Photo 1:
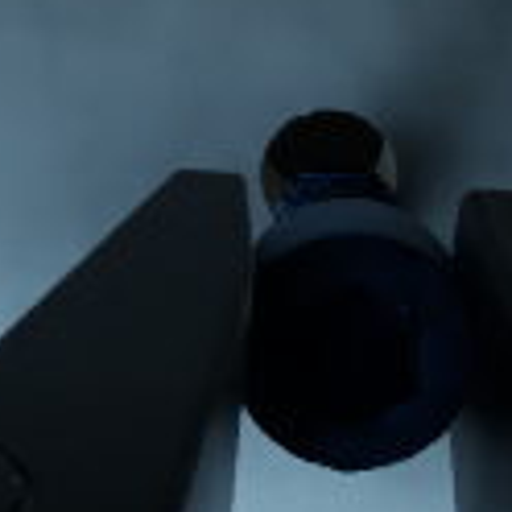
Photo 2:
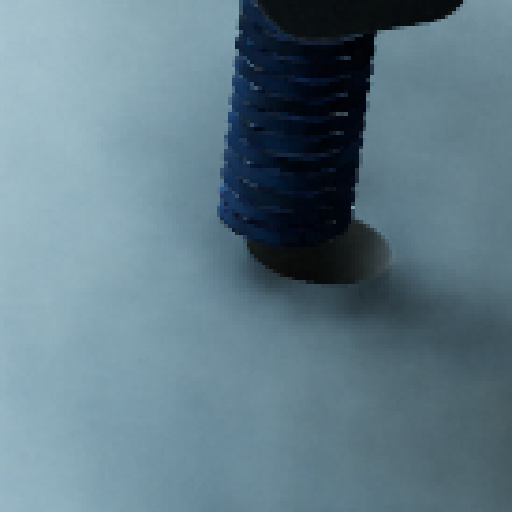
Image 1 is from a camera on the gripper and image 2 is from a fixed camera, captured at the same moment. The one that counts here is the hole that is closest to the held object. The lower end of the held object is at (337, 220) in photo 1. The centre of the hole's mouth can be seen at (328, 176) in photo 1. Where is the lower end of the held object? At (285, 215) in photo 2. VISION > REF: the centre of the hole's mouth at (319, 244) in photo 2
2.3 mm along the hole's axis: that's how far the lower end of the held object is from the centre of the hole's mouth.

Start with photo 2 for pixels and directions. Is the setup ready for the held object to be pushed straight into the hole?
Not yet. Move the held object 2.3 mm right and 1.0 mm away from the camera. Then push it straight in.

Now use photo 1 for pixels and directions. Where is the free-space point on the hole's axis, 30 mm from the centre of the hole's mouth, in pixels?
(344, 297)

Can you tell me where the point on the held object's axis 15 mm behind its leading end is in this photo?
(345, 283)

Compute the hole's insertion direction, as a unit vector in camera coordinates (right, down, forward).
[0.04, -0.07, 1.00]

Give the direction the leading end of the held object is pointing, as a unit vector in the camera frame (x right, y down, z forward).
[0.04, -0.08, 1.00]

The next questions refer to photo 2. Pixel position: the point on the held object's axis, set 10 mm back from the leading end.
(302, 73)

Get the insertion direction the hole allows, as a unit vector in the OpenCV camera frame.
[-0.19, 0.83, 0.53]

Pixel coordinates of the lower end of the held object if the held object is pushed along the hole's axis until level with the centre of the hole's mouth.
(280, 247)

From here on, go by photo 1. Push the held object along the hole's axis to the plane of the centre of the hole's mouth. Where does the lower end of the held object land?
(336, 212)

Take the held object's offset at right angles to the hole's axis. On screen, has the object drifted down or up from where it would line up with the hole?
Down

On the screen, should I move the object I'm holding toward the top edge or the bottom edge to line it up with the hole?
top

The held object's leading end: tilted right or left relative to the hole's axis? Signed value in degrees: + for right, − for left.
0
